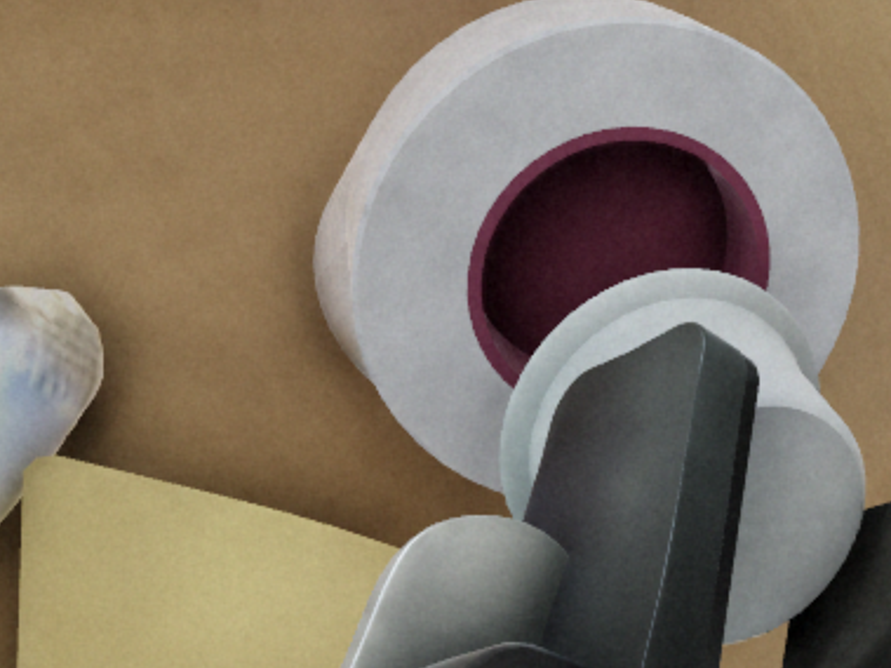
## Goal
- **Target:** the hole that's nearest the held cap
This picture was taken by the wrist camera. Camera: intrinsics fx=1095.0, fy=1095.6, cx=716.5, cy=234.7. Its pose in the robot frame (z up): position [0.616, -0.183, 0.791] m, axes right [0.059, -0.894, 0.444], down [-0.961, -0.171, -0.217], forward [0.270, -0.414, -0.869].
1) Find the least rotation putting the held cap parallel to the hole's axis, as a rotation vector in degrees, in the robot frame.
[-3, -4, -2]
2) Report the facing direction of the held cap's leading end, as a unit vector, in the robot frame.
[0.47, 0.04, -0.88]
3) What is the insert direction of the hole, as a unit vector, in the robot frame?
[0.53, -0.02, -0.85]
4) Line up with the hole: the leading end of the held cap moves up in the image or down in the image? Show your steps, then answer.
Leading end at (667, 431), hole at (625, 279)
Gap along the axis ≈ 33.1 mm
Pushed straight in, it lands at (600, 318)
Its miss has a component of 35.8 px down in the image
Scale that way ≈ 6.55 px/mm
Offset = 35.8 / 6.55 = 5.5 mm
Answer: up
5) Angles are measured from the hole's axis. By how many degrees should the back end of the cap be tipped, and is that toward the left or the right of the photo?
4°, toward the left.
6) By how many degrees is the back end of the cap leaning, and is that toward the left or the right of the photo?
4°, toward the right.
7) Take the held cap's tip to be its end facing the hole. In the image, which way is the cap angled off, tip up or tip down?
Tip down
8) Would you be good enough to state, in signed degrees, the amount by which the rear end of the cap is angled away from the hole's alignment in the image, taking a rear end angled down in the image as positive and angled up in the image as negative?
-3°
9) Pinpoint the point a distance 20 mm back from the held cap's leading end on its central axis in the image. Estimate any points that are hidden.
(740, 516)
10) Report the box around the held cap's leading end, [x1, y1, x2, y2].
[498, 266, 817, 584]
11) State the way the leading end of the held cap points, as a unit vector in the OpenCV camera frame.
[-0.40, -0.26, 0.88]
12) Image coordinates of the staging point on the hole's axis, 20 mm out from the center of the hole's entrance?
(666, 336)
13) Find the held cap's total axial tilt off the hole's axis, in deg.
5 degrees
